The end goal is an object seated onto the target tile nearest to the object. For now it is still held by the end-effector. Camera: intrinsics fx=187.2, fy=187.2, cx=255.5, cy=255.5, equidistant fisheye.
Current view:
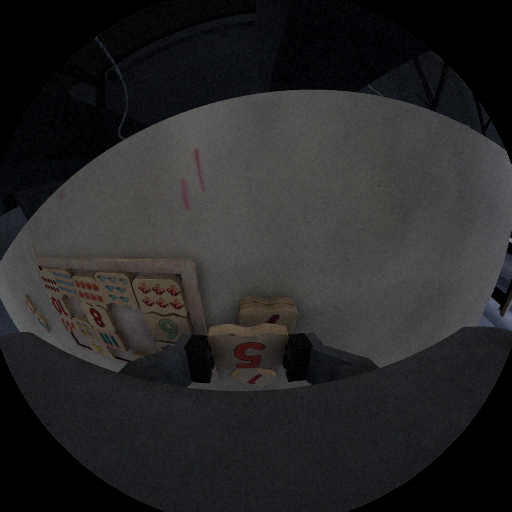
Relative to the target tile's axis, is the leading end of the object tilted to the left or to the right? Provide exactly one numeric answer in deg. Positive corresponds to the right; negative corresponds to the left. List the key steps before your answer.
Leading end at (248, 343)
10 mm back along its center line: (248, 360)
If it were straight, that would be at (248, 360)
The difference has a component of 0.6 px to the right
At about 2.24 px/mm, that's 0.6 / 2.24 = 0.3 mm
Its tail end leans asin(0.3 / 10) = 2° that way, so its leading end points to the left
Answer: -2

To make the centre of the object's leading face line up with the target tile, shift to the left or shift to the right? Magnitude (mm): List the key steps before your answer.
Leading end at (248, 343), target tile at (267, 325)
Gap along the axis ≈ 24.5 mm
Pushed straight on, it lands at (248, 312)
Its miss has a component of 18.4 px to the left
Scale that way ≈ 1.65 px/mm
Offset = 18.4 / 1.65 = 11.2 mm
Answer: 11.2 mm right

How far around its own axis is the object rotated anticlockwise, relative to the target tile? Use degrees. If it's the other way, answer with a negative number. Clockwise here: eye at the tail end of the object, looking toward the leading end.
3

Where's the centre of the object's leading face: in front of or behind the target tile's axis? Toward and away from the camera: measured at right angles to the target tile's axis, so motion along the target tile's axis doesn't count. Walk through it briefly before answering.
Leading end at (248, 343), target tile at (267, 325)
Gap along the axis ≈ 24.5 mm
Pushed straight on, it lands at (248, 312)
Its miss has a component of 14.8 px toward the viewer
Scale that way ≈ 1.19 px/mm
Offset = 14.8 / 1.19 = 12.4 mm
Answer: in front

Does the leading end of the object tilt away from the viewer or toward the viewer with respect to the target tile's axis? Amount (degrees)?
1° away

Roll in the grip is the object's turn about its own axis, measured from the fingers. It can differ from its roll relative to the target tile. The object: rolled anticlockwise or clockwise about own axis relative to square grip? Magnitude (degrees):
0°
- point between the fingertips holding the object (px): (248, 347)
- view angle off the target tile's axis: 45°
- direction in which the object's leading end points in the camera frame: [-0.05, -0.38, 0.92]
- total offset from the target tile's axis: 16.7 mm
